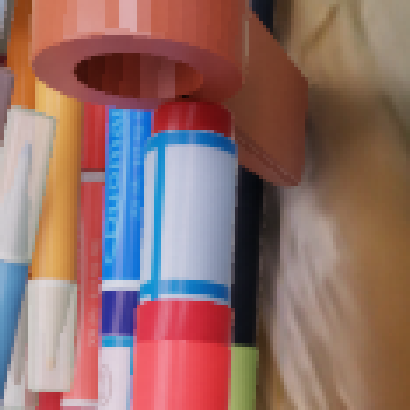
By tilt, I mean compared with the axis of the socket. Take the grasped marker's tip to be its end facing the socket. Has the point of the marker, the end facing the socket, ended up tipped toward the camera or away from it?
Away from it

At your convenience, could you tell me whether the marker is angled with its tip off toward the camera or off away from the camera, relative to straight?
Away

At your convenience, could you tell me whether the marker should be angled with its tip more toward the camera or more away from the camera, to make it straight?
Toward

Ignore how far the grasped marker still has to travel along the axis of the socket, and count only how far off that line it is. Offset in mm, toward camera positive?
-12.7 mm

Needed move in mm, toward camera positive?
12.7 mm

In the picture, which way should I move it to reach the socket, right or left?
left

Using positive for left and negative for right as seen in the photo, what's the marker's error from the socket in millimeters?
-9.2 mm

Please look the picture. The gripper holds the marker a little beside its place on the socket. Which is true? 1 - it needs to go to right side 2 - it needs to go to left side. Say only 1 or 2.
2
